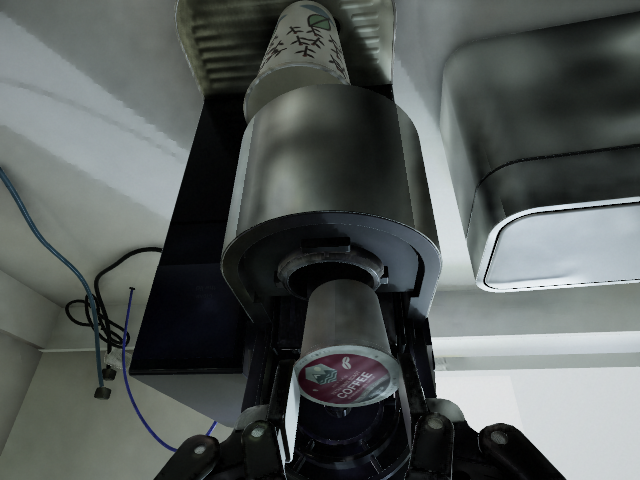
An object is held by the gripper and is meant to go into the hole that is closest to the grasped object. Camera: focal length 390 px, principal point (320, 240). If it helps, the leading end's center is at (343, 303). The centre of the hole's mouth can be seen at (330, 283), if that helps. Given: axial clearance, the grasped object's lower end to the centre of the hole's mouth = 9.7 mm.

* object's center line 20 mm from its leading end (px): (344, 333)
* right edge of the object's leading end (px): (378, 302)
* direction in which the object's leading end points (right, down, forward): [0.01, -0.63, 0.78]
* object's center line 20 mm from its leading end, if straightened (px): (344, 339)
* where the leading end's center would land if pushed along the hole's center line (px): (342, 286)
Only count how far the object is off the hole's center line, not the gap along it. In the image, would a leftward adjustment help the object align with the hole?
Yes
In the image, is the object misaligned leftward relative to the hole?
No
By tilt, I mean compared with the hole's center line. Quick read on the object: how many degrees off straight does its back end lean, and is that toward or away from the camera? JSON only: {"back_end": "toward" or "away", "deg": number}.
{"back_end": "toward", "deg": 17.2}
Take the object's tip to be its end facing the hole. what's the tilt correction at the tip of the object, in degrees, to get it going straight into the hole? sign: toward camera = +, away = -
+17.2°
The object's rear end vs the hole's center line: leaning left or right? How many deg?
0.5 deg right
